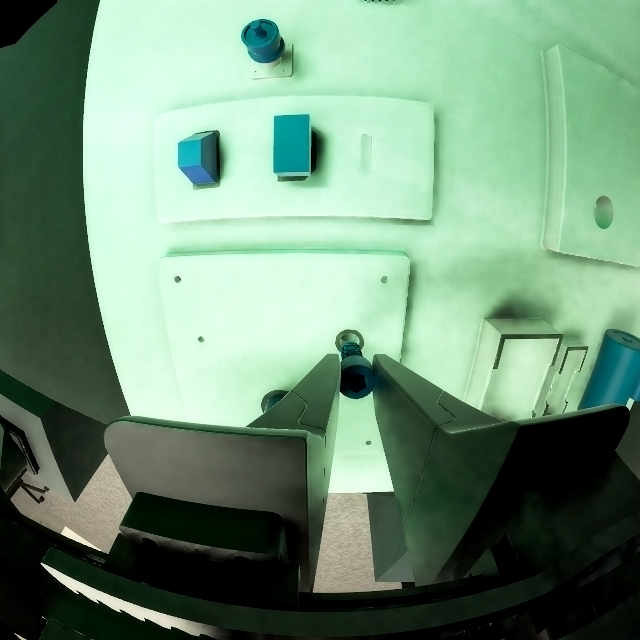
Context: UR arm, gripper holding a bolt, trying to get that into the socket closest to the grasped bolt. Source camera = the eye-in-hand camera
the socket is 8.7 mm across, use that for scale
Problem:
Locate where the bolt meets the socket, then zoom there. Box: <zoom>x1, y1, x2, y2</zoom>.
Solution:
<zoom>290, 310, 390, 410</zoom>
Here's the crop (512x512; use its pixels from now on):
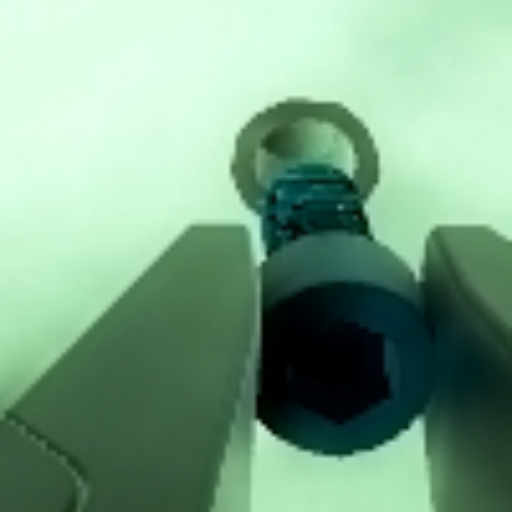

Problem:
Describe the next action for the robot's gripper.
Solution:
Tilt the bolt's tail end 5° farther from the camera, pivoting on its leading end. Shift the bolt 2.2 mm farther from the camera. Then slide it straight in.

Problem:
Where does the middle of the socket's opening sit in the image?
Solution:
(305, 165)

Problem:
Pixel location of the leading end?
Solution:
(310, 208)

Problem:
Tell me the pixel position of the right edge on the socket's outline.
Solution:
(356, 158)

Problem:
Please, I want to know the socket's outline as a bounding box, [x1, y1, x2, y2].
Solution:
[254, 119, 355, 210]

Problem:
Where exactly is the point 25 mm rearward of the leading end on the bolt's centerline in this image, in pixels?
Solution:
(333, 353)

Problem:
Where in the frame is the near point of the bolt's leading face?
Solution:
(304, 160)

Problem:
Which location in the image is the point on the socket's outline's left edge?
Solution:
(254, 172)

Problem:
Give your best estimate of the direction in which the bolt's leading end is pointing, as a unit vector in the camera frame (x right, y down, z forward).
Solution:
[0.03, -0.29, 0.96]

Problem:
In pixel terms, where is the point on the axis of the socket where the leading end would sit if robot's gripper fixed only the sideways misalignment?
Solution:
(314, 232)

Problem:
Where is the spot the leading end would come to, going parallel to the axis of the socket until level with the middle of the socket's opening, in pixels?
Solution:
(301, 143)

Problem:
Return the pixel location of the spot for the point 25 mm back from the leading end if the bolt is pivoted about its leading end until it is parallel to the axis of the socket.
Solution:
(332, 383)
